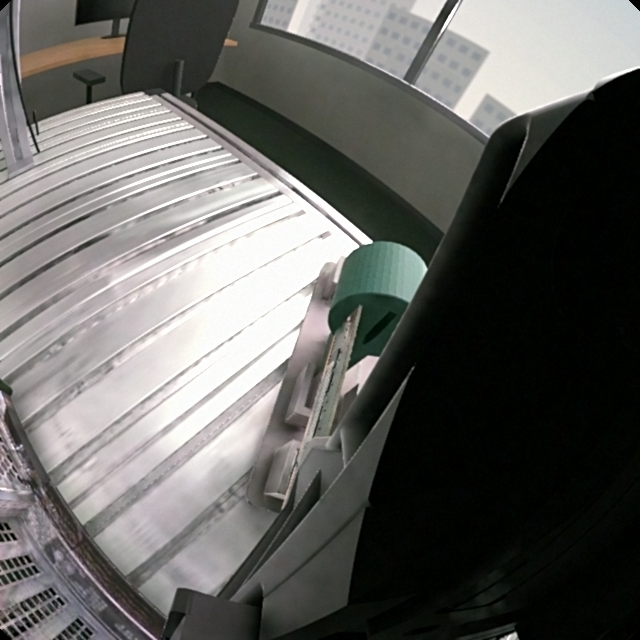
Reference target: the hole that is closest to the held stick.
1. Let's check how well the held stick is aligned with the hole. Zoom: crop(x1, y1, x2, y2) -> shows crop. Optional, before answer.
crop(260, 240, 480, 460)
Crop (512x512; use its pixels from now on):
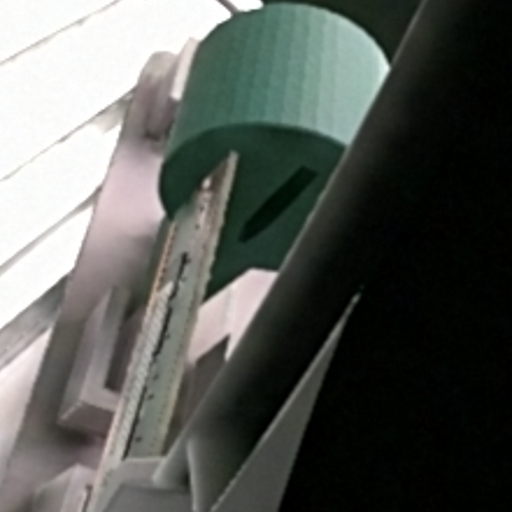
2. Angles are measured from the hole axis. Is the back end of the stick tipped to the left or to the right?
left
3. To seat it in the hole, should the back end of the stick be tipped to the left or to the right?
right
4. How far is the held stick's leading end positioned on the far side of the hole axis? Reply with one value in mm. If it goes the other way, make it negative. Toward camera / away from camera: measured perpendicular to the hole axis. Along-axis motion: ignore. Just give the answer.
-6.4
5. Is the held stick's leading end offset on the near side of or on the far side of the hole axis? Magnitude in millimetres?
Near side, 6.4 mm
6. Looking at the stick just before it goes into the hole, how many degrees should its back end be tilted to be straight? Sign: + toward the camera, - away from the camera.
+6°
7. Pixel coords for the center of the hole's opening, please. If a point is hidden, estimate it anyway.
(272, 208)
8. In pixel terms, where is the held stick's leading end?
(203, 185)
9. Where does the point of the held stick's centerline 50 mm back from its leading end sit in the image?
(142, 405)
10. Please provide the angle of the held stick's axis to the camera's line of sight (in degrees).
57°
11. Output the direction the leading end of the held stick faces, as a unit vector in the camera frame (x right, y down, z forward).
[0.27, -0.81, 0.52]
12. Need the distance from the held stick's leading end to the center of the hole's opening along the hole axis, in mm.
2.4 mm
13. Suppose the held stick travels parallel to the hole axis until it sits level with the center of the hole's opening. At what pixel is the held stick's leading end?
(205, 177)
